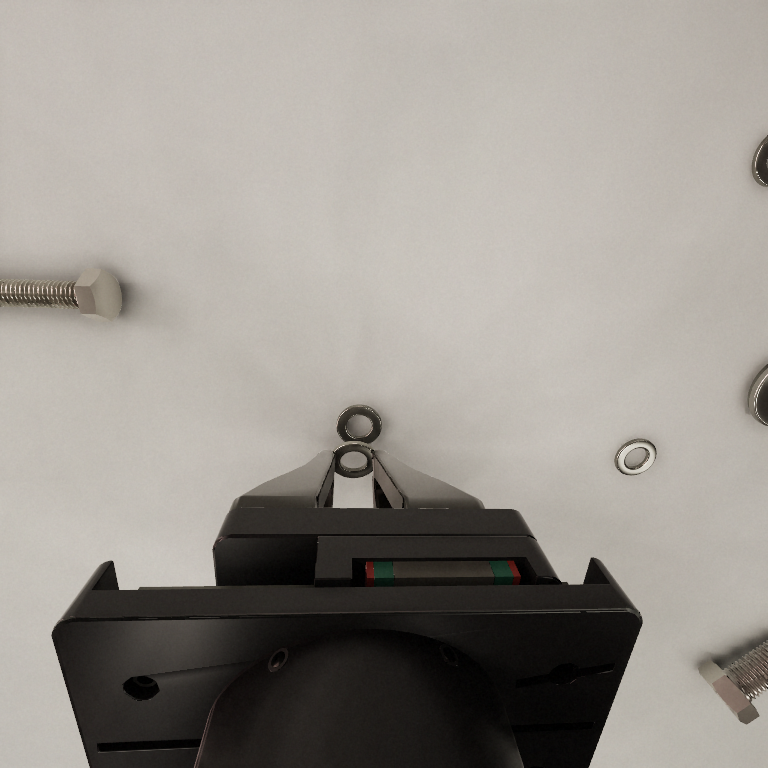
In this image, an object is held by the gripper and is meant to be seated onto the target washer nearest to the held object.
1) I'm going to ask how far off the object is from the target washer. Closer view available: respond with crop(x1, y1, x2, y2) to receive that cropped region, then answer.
crop(300, 380, 430, 510)
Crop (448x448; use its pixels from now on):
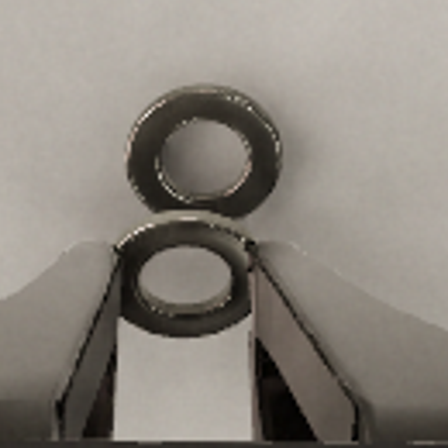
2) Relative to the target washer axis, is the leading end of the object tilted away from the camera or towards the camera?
towards
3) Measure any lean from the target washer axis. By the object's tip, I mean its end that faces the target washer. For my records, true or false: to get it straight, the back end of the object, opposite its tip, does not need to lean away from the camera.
True
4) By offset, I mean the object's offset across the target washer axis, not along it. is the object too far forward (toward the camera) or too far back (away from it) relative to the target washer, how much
too far back, 8 mm
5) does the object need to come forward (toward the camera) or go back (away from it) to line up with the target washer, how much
forward, 8 mm
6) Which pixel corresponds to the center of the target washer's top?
x=204, y=161
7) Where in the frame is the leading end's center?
x=185, y=270
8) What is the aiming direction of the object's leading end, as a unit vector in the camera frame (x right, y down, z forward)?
[-0.06, -0.56, 0.82]
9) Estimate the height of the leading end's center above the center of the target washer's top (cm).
1.2 cm
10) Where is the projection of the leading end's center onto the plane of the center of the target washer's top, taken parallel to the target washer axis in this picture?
x=184, y=221
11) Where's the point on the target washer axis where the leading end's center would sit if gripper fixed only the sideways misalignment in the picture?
x=206, y=208
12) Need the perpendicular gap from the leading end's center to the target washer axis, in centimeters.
0.9 cm
